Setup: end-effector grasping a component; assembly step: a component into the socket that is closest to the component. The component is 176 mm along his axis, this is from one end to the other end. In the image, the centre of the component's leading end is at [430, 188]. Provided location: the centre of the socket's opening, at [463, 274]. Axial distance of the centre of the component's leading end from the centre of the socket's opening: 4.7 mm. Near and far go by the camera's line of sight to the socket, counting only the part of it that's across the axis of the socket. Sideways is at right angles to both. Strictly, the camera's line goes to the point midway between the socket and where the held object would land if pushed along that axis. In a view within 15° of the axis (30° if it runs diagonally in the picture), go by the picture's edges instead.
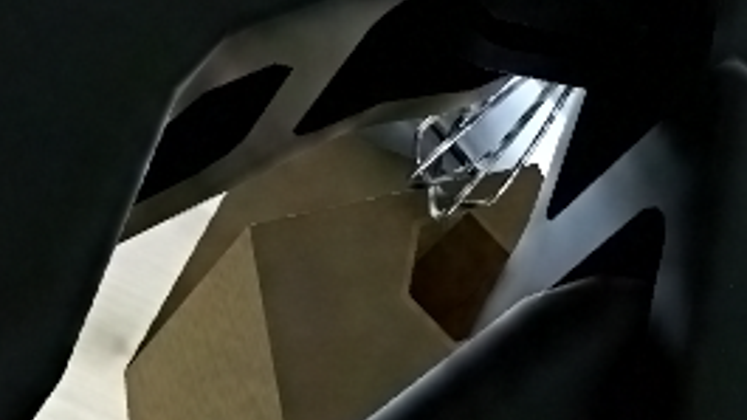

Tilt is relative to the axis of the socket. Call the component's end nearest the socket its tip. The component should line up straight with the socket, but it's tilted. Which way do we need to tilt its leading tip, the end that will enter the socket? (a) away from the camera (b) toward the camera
b
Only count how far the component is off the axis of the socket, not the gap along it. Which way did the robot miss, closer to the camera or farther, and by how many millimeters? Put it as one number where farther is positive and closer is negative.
+1.5 mm
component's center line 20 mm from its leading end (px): [483, 137]
